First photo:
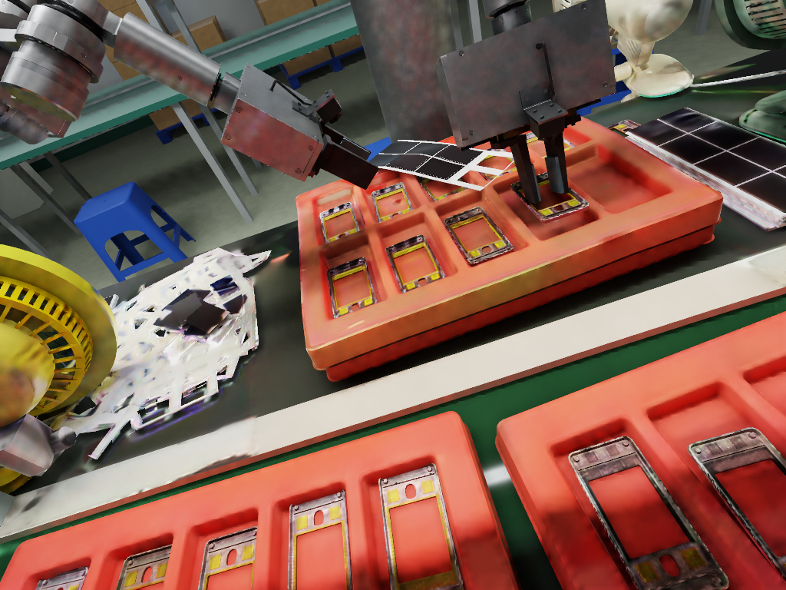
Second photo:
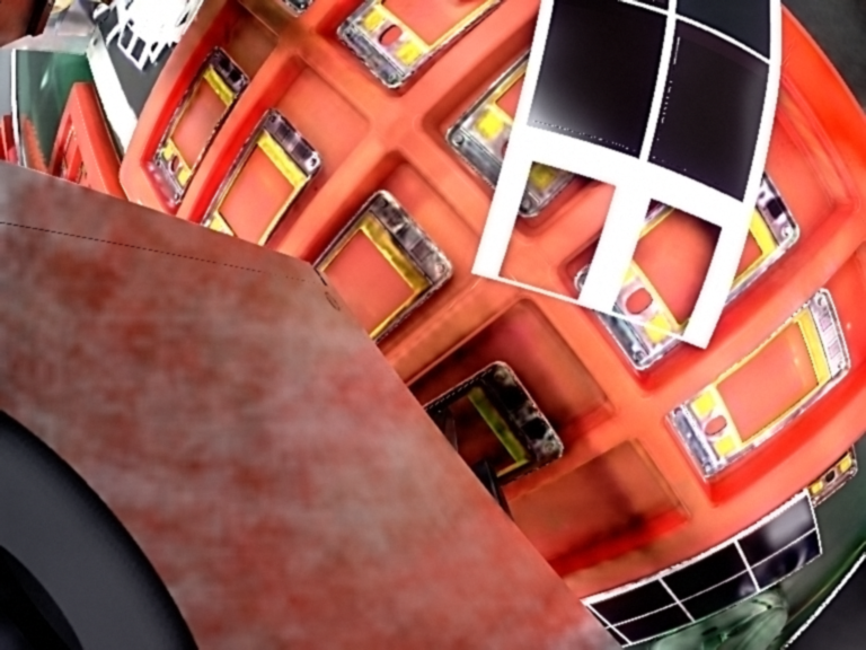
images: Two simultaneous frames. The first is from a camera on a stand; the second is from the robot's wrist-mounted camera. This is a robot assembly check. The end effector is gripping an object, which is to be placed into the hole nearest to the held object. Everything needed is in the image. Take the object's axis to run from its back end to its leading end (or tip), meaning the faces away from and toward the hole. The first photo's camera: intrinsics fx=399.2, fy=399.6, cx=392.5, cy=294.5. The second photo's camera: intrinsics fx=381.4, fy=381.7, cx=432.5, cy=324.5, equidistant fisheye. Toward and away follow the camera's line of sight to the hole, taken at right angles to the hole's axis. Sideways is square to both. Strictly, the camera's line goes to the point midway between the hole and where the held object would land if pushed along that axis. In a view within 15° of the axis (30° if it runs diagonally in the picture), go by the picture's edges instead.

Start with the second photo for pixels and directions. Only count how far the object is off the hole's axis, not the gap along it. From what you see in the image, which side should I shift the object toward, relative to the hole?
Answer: The right
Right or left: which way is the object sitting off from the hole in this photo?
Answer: left
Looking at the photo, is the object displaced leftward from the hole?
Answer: Yes
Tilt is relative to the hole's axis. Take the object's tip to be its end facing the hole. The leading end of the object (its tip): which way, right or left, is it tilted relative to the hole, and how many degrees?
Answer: Left, 1.8°
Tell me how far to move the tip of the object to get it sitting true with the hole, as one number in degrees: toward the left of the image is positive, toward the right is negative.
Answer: -1.8°
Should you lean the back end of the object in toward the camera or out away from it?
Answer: away
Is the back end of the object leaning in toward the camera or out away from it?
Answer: toward
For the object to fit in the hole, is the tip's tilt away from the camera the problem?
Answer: Yes
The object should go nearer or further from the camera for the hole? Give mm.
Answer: Nearer, 9.2 mm.
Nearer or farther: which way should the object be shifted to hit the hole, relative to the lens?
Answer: Nearer
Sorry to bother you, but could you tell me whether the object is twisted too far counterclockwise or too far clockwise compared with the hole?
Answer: Clockwise
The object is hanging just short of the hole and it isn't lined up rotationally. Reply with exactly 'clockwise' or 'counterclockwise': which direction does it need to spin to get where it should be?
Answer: counterclockwise
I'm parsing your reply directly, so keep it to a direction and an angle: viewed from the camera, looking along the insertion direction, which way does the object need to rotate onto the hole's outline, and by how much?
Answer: counterclockwise 4.8°
